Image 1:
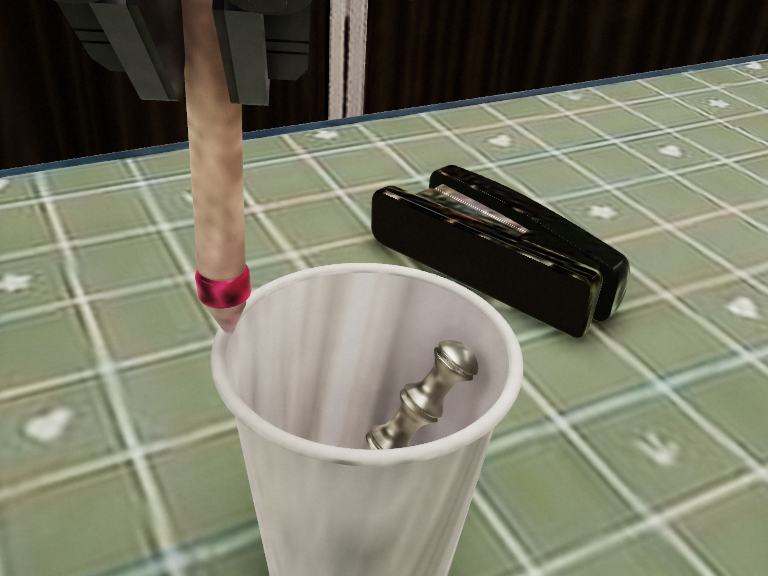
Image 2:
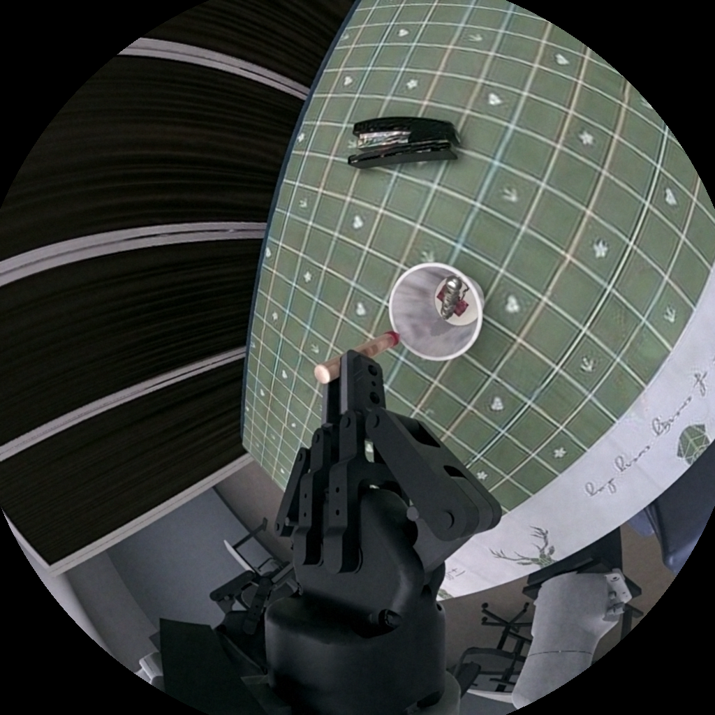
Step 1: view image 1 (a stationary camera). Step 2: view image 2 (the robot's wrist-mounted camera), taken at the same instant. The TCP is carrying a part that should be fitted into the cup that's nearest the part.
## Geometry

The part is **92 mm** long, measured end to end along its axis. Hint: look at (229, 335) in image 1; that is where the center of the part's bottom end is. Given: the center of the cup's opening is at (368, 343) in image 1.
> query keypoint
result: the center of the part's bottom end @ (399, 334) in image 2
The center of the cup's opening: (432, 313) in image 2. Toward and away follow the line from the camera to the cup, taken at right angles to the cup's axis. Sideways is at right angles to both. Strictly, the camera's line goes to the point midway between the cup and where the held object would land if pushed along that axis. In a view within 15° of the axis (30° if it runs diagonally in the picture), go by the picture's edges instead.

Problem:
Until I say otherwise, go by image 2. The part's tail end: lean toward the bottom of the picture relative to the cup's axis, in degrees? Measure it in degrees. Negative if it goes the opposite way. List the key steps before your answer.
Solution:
Leading end at (399, 334)
50 mm back along its center line: (365, 352)
If it were straight, that would be at (364, 352)
The difference has a component of 0.6 px toward the top of the picture
At about 1.58 px/mm, that's 0.6 / 1.58 = 0.4 mm
Its tail end leans asin(0.4 / 50) = 0° that way
Answer: 0

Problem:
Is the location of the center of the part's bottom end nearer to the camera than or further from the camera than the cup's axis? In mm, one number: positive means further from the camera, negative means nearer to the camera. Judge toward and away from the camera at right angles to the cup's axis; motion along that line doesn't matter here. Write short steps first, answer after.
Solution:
Image 2: leading end at (399, 334), cup at (432, 313)
Image 1: leading end at (229, 335), cup at (368, 343)
Let g be the gap along the axis, d the offset away from image 2's camera, and s the offset downward in image 2
s ≈ 3.2 mm
In image 2 it looks 30.7 mm out along the axis: 0.37 g + 0.93 d - 0.02 s = 30.7
In image 1 it looks 0.5 mm out along the axis: 0.79 g + 0.06 d - 0.62 s = 0.5
Solving: g = 0.7 mm, d = 32.8 mm
Answer: 32.8

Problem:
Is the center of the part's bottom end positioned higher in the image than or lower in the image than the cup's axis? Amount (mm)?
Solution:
Lower, 3.2 mm

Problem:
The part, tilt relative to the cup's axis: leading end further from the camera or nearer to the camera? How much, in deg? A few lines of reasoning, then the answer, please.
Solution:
Leading end at (399, 334)
50 mm back along its center line: (365, 352)
If it were straight, that would be at (364, 352)
The difference has a component of 0.8 px nearer to the camera
At about 1.23 px/mm, that's 0.8 / 1.23 = 0.7 mm
Its tail end leans asin(0.7 / 50) = 1° that way, so its leading end points further from the camera
Answer: Further, 1°

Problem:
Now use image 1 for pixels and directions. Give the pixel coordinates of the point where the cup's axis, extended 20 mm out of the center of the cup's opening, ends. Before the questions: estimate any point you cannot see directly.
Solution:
(371, 273)

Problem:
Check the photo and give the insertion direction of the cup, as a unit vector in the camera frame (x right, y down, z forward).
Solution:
[-0.05, 0.83, 0.56]

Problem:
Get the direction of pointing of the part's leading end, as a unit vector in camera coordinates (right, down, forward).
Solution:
[-0.06, 0.83, 0.56]

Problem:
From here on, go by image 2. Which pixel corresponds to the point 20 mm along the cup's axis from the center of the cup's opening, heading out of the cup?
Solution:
(422, 317)

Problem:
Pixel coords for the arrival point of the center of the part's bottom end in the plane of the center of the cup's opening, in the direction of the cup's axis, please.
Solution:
(400, 334)

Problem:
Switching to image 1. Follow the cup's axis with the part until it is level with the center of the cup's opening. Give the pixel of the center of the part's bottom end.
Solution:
(229, 338)
